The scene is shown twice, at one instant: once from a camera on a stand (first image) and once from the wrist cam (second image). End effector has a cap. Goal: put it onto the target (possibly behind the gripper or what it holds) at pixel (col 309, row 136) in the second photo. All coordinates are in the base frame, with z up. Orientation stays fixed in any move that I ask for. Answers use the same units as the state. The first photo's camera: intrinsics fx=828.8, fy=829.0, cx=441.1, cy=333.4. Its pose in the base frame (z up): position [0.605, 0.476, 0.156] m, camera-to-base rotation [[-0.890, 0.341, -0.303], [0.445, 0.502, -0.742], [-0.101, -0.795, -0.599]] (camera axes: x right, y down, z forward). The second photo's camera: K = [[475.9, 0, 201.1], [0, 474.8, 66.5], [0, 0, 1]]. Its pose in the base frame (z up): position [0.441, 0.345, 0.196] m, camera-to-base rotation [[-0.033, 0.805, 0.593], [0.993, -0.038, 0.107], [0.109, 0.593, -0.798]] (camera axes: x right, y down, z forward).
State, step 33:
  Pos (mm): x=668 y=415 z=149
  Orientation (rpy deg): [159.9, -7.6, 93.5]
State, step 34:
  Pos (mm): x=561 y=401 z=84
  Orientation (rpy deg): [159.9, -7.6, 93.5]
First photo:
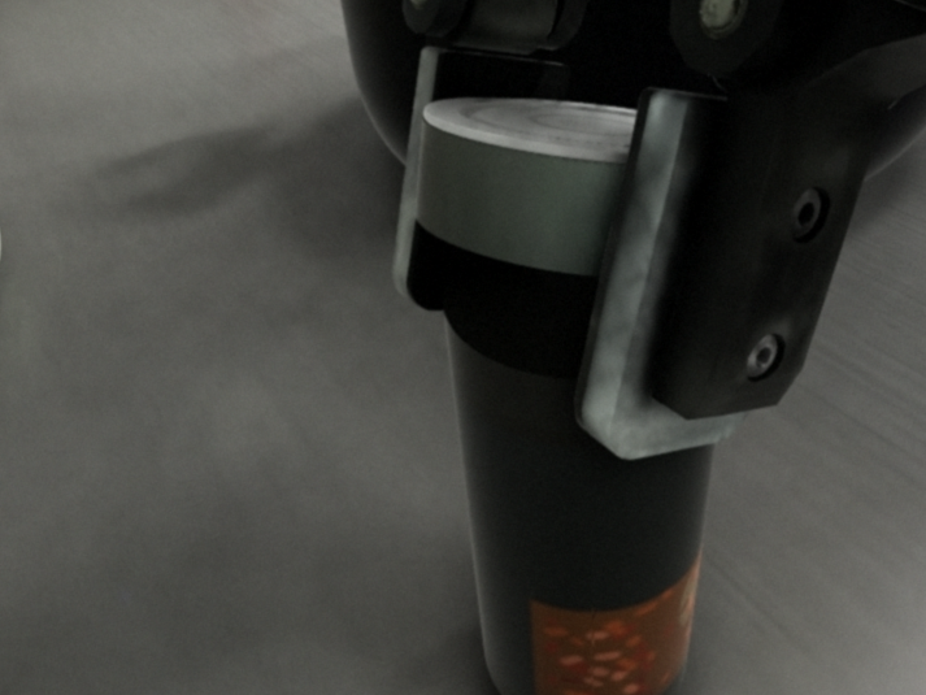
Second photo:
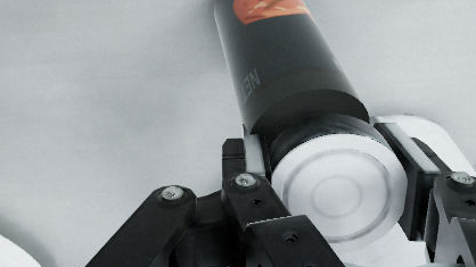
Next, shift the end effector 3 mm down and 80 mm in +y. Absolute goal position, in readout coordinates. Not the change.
x=561 y=481 z=81

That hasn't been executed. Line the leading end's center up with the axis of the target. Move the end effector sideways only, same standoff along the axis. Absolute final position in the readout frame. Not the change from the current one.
x=557 y=398 z=84
